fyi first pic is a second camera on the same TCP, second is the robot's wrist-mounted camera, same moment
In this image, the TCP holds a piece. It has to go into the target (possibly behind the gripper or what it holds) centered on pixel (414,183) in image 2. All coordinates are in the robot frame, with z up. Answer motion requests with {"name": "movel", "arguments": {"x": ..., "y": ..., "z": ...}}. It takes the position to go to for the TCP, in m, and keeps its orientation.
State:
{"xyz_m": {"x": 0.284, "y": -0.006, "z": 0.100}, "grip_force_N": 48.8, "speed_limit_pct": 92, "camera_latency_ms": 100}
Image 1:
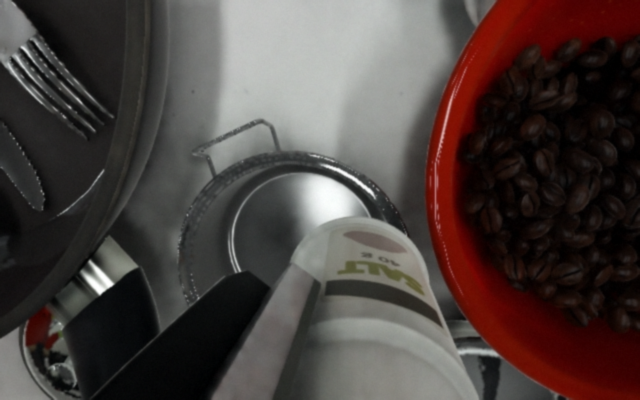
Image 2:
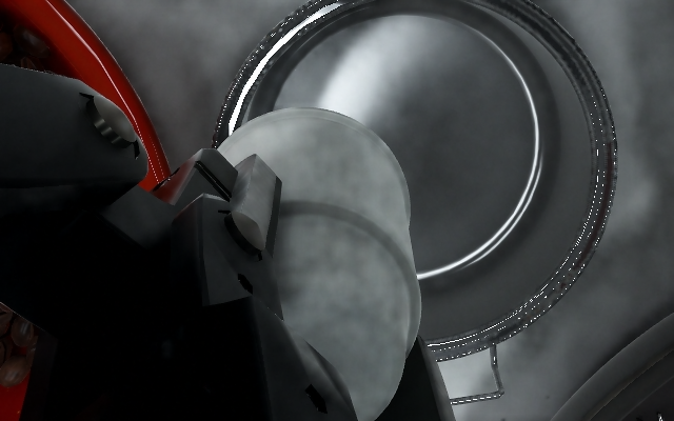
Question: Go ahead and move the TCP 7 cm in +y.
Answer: {"name": "movel", "arguments": {"x": 0.284, "y": 0.064, "z": 0.100}}
